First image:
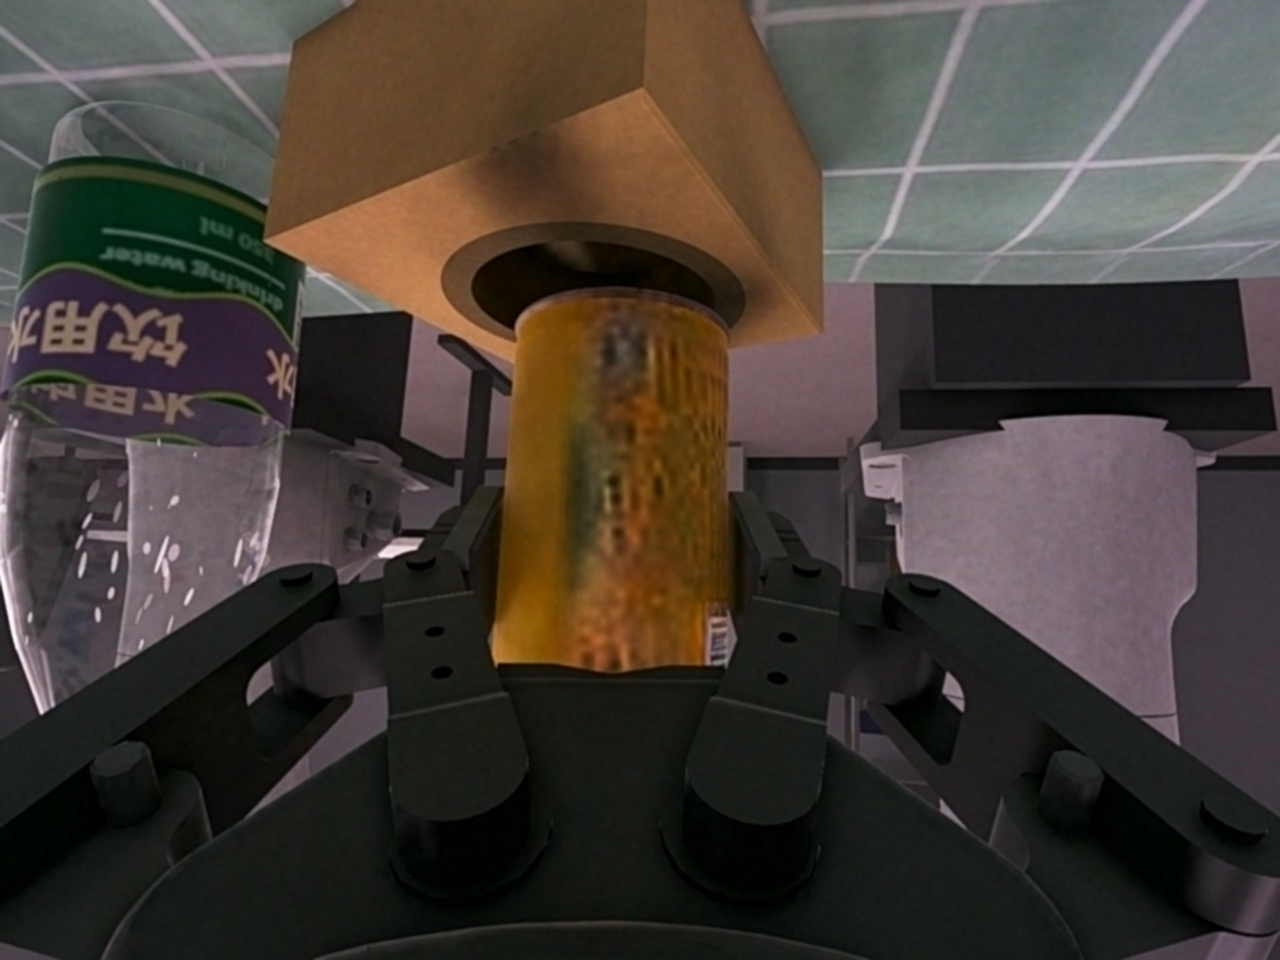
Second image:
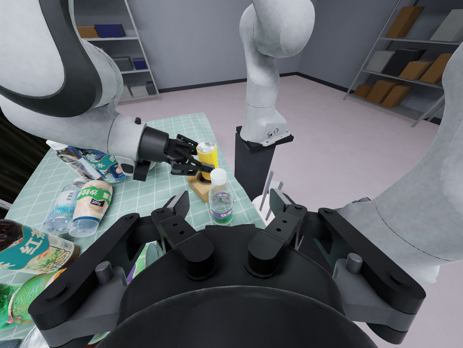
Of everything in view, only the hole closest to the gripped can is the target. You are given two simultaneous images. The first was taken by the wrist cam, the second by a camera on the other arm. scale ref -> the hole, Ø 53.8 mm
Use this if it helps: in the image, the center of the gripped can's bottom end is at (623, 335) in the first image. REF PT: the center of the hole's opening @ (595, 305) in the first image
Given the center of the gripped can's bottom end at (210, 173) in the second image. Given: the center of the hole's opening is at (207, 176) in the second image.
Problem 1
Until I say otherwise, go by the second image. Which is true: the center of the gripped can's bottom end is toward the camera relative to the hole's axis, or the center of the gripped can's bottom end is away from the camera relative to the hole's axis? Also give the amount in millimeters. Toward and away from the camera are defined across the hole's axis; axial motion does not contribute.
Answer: away, 6.1 mm
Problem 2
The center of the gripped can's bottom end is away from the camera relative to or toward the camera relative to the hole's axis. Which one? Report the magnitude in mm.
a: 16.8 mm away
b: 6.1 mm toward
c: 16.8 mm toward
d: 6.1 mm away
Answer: d
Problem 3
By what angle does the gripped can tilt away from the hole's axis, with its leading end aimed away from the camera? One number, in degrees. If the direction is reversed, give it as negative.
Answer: -0.4
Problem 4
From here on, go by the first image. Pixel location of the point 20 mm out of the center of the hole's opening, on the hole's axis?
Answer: (590, 391)
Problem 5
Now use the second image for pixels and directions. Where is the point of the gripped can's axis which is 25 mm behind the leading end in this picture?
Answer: (209, 168)
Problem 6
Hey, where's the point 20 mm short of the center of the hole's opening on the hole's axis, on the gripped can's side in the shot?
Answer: (207, 171)
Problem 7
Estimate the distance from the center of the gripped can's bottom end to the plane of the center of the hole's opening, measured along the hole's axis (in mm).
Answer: 2.9 mm
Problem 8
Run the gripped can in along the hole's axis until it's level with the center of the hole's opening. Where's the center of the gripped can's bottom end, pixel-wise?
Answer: (210, 174)
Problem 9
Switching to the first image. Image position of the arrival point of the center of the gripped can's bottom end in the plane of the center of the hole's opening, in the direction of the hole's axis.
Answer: (623, 323)
